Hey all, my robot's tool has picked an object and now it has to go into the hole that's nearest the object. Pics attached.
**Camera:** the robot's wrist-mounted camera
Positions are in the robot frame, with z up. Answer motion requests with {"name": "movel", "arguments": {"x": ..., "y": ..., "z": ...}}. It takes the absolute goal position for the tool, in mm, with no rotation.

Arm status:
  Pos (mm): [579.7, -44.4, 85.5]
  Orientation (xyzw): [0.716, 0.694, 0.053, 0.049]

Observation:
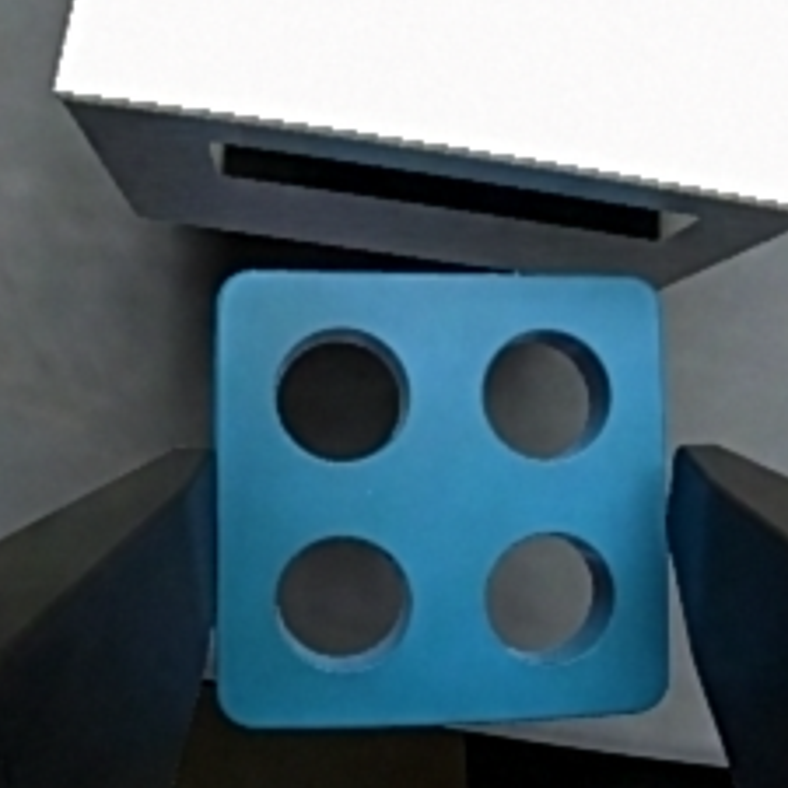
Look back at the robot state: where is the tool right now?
[579.7, -44.4, 85.5]
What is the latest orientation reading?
[0.716, 0.694, 0.053, 0.049]
